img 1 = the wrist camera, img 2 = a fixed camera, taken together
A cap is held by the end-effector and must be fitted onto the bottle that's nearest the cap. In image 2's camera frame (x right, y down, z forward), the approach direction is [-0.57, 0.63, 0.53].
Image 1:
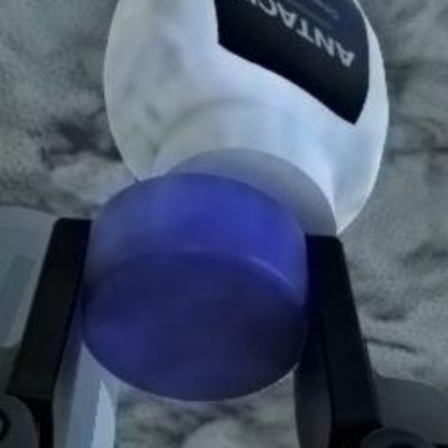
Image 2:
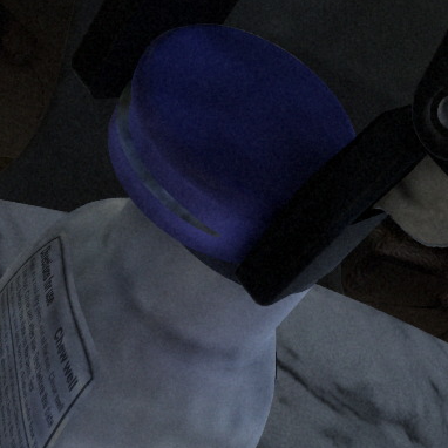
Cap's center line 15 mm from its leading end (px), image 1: (193, 331)
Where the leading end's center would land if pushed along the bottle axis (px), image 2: (207, 186)
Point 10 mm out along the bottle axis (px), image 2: (271, 174)
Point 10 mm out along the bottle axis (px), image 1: (237, 273)
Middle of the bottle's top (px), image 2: (240, 214)
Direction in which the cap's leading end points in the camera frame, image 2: [-0.51, 0.54, 0.67]
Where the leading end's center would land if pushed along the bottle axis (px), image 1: (198, 237)
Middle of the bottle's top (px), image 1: (238, 233)
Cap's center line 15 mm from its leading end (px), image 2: (260, 108)
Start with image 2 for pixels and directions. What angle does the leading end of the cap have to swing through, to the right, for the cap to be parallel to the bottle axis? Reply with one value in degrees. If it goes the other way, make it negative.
-0.9
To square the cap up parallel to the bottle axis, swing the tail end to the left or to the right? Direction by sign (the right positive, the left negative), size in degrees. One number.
0.9
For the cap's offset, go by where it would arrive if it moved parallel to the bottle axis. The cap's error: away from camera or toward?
Away from the camera.
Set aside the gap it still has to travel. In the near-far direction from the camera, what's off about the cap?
It's too far from the camera.
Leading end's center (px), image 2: (220, 168)
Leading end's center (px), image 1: (196, 254)
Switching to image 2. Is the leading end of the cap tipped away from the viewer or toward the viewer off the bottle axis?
Away
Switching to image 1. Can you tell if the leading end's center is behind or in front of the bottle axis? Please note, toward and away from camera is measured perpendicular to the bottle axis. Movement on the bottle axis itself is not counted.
Behind
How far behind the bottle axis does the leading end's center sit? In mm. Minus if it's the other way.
1.8
